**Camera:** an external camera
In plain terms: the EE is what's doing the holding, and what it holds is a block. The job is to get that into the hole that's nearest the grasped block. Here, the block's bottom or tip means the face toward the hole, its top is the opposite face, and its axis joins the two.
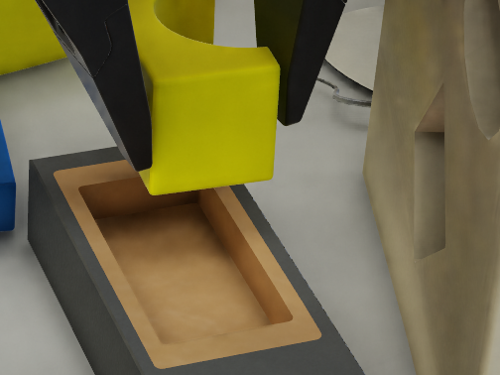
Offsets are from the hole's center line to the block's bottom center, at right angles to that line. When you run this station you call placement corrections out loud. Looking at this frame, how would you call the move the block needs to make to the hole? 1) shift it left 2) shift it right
2

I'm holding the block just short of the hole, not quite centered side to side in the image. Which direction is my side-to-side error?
Leftward.

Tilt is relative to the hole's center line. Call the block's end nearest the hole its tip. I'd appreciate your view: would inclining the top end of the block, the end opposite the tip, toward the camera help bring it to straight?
Yes

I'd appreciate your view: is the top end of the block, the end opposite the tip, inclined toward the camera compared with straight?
No

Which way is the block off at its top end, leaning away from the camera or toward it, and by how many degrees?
Away from the camera, 4°

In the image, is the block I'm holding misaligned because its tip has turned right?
Yes

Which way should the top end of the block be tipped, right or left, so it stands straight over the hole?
It should be tipped right.

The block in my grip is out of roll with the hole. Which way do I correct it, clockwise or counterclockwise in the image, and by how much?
Counterclockwise, by 4°.

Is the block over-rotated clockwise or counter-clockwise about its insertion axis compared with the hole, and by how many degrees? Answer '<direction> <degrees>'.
clockwise 4

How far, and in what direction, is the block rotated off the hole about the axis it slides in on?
4 degrees clockwise

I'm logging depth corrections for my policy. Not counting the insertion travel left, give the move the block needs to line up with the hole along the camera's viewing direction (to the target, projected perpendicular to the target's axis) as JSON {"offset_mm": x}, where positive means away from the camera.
{"offset_mm": -18.7}

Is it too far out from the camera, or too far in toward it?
Too far out from the camera, 18.7 mm.

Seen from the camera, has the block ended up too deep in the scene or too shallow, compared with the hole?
Too deep
